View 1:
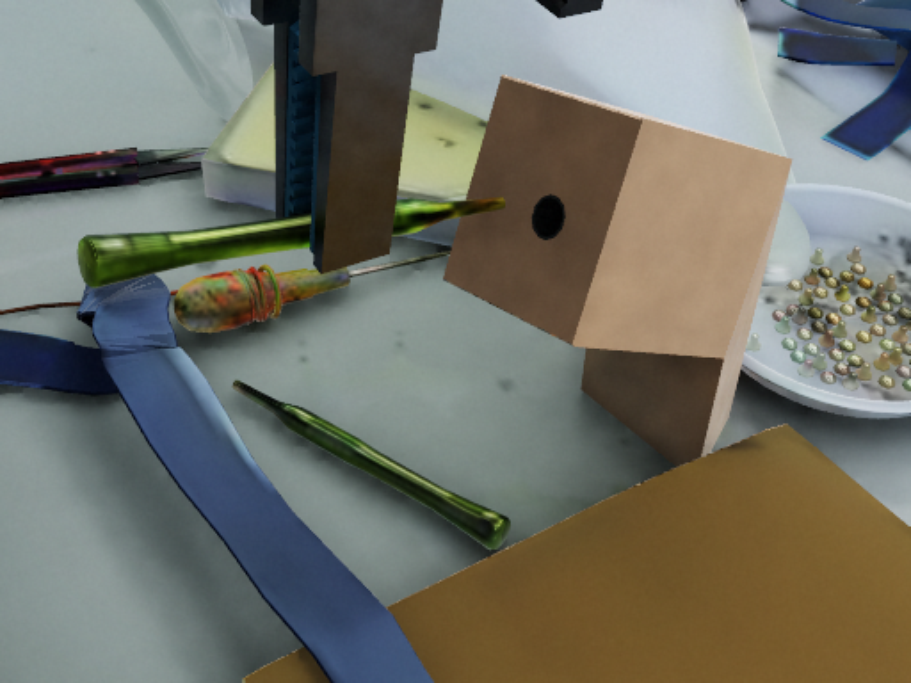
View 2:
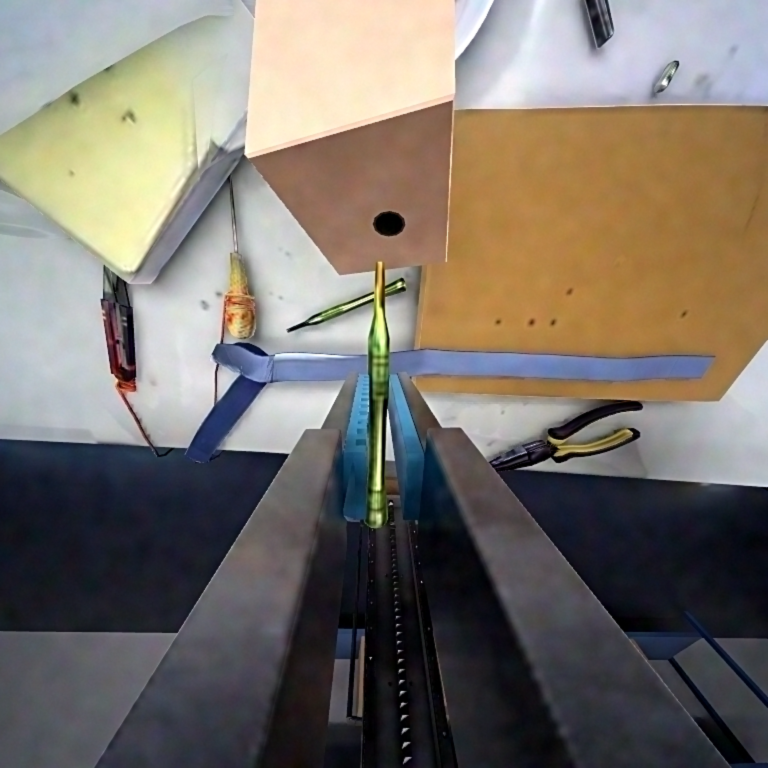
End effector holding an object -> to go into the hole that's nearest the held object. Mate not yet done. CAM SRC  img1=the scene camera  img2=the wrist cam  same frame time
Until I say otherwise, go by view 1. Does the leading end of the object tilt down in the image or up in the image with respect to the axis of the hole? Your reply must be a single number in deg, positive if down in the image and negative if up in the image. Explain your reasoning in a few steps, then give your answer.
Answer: Leading end at (501, 203)
50 mm back along its center line: (316, 229)
If it were straight, that would be at (333, 172)
The difference has a component of 60.0 px down in the image
At about 4.7 px/mm, that's 60.0 / 4.7 = 12.8 mm
Its tail end leans asin(12.8 / 50) = 15° that way, so its leading end points up in the image
Answer: -15
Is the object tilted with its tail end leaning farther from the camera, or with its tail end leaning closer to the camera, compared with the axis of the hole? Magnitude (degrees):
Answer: Farther, 7°
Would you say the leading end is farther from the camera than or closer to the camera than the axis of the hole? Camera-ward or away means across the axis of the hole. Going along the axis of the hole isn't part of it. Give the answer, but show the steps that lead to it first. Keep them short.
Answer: View 1: leading end at (501, 203), hole at (548, 217)
View 2: leading end at (380, 263), hole at (389, 224)
Let g be the gap along the axis, d the offset away from view 1's camera, and s the offset downward in view 1
s ≈ -1.4 mm
In view 1 it looks 11.6 mm out along the axis: 0.69 g + 0.72 d = 11.6
In view 2 it looks -2.8 mm across the axis (right is positive): -0.93 d + 0.37 s = -2.8
Solving: g = 14.3 mm, d = 2.5 mm
Answer: Farther
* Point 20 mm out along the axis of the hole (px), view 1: (489, 206)
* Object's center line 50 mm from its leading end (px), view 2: (377, 404)
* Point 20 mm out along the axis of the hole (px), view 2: (388, 280)
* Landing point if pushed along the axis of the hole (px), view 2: (381, 223)
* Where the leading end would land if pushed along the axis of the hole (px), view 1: (542, 210)
